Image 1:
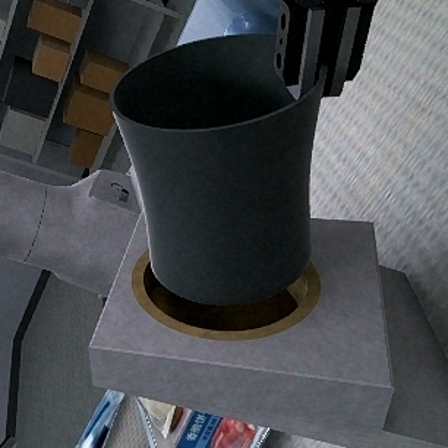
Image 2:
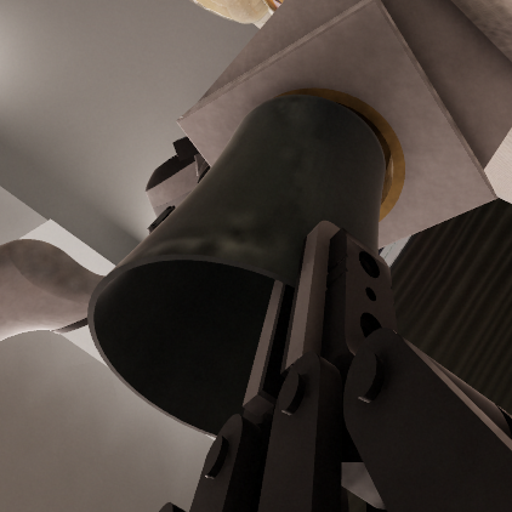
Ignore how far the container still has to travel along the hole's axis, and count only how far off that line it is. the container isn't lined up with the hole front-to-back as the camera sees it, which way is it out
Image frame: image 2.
forward, toward the camera
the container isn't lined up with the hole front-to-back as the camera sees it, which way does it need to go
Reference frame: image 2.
back, away from the camera
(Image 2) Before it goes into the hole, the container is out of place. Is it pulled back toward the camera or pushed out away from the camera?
Pulled back
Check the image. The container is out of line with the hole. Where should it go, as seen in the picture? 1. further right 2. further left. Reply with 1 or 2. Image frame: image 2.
1
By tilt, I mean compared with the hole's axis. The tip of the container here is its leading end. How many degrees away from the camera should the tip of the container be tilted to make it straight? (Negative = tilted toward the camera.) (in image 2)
8°
